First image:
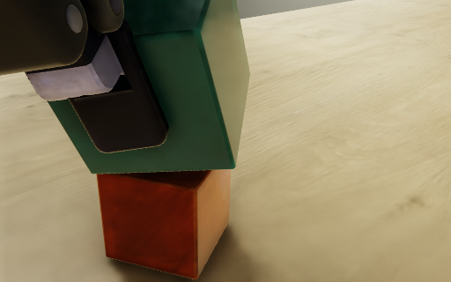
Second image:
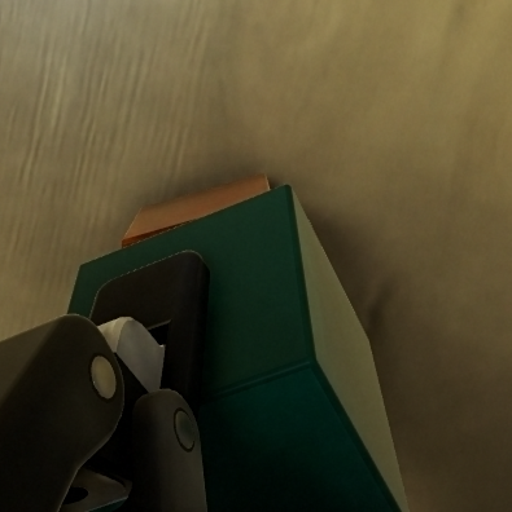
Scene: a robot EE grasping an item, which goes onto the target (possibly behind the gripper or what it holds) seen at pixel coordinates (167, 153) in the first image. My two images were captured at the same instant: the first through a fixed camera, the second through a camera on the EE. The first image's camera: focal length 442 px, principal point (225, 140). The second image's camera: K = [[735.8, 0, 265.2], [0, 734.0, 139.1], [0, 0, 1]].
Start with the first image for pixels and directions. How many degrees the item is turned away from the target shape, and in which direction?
9° counterclockwise
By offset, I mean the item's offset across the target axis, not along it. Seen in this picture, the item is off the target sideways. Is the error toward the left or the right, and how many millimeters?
Toward the right, 3.8 mm
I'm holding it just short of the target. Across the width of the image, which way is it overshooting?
To the right.
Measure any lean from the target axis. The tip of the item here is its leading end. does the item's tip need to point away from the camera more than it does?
no
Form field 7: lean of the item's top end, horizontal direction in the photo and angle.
Left, 14°
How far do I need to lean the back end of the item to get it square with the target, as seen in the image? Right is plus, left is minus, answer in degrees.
14°
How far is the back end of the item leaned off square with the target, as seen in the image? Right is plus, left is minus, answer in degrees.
-14°
